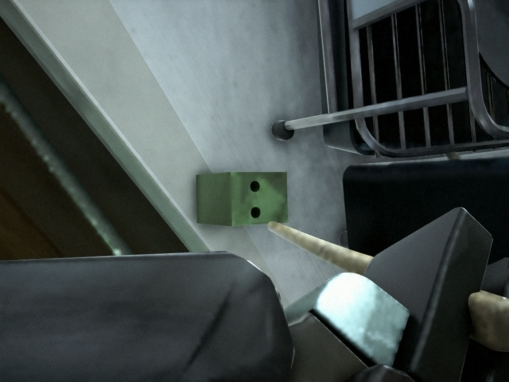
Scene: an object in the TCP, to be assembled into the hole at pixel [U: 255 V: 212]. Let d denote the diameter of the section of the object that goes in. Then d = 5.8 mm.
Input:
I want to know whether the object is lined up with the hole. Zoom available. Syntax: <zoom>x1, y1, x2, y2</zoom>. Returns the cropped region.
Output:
<zoom>210, 160, 310, 260</zoom>
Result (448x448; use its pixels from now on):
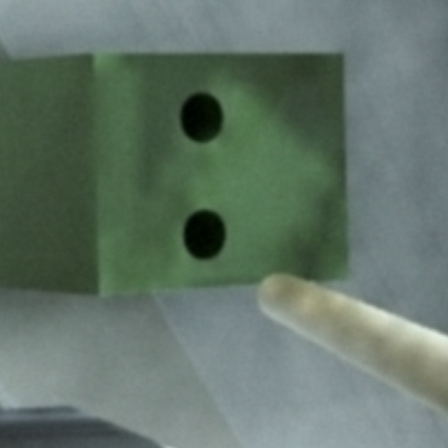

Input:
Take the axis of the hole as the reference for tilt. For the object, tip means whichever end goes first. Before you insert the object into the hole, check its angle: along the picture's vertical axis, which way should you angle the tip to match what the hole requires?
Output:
Down

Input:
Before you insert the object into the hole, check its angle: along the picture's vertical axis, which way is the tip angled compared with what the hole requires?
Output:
Up

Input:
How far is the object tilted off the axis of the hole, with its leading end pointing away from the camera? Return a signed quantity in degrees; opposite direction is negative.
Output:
27

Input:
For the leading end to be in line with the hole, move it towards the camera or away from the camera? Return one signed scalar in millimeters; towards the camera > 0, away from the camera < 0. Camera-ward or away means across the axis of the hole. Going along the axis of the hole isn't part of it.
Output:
3

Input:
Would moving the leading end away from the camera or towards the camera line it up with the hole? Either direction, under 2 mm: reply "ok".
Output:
Towards
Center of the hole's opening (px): x=204, y=234
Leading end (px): x=278, y=295
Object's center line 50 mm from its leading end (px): x=337, y=320
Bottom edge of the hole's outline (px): x=203, y=260
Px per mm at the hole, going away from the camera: 6.5
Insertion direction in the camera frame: [-0.53, 0.01, 0.85]
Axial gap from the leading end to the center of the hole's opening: 13 mm
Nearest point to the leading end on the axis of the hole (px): x=261, y=236
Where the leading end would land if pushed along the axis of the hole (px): x=221, y=291
